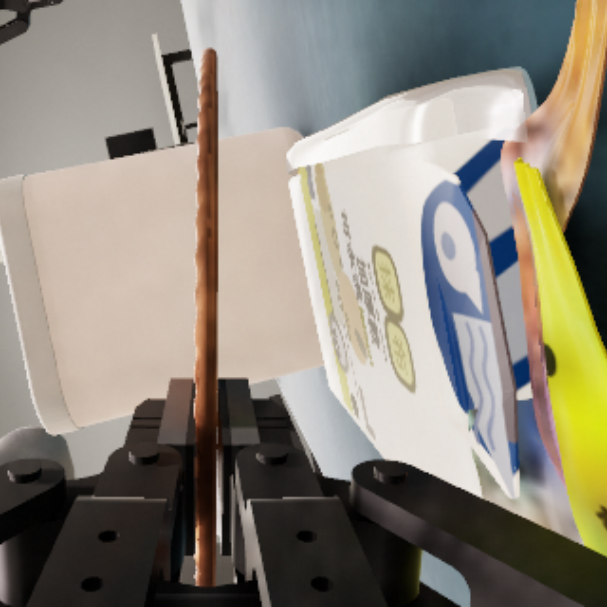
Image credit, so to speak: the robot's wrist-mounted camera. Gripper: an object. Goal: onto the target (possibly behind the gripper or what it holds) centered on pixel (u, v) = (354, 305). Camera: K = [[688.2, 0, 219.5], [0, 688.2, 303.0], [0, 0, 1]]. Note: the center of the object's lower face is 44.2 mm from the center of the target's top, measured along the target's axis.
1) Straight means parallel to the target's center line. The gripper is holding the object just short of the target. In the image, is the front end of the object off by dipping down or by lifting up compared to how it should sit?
down

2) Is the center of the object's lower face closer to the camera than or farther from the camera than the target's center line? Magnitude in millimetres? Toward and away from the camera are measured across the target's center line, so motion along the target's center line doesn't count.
Hard to tell from this view: somewhere between 10.0 mm closer and 2.0 mm farther. A closer look or another angle would help.

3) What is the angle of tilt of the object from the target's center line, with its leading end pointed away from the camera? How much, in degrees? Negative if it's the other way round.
0

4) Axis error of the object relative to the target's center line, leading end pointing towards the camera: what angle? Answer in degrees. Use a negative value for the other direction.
0
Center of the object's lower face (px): [215, 335]
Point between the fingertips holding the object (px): [209, 430]
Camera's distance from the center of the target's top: 21.7 cm
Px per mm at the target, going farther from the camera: 0.7
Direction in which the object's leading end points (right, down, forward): [1.00, 0.00, 0.01]
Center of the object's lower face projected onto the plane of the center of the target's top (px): [358, 303]
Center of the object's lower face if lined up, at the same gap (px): [215, 336]
